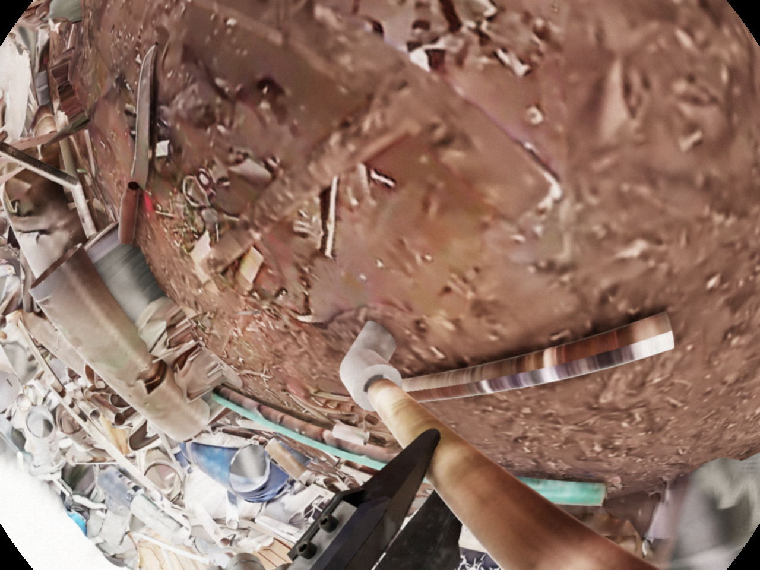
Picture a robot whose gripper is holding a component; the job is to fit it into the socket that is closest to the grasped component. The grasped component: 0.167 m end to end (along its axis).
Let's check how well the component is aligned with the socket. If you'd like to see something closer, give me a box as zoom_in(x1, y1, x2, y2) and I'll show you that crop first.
zoom_in(330, 350, 440, 460)
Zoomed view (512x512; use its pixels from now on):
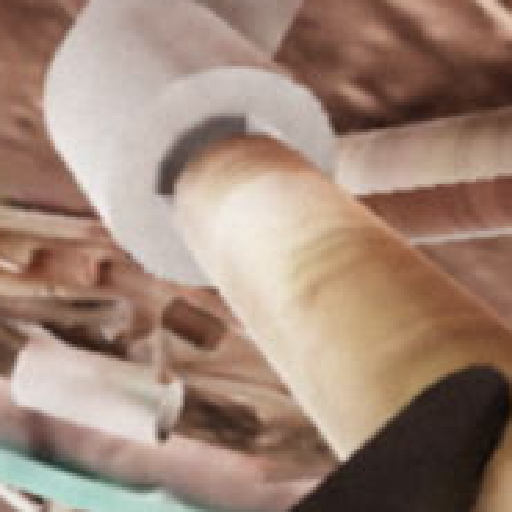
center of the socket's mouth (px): (224, 179)
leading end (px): (244, 201)
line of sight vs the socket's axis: 30°
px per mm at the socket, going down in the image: 6.8
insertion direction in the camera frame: [-0.34, -0.07, 0.94]
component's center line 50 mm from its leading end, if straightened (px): (425, 391)
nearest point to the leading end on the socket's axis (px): (254, 212)
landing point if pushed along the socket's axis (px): (214, 168)
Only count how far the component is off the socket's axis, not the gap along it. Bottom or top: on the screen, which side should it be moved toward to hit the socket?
bottom
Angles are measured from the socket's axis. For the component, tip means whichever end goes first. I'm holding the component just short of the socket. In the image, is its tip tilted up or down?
Down
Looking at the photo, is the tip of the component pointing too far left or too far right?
It's pointing too far right.
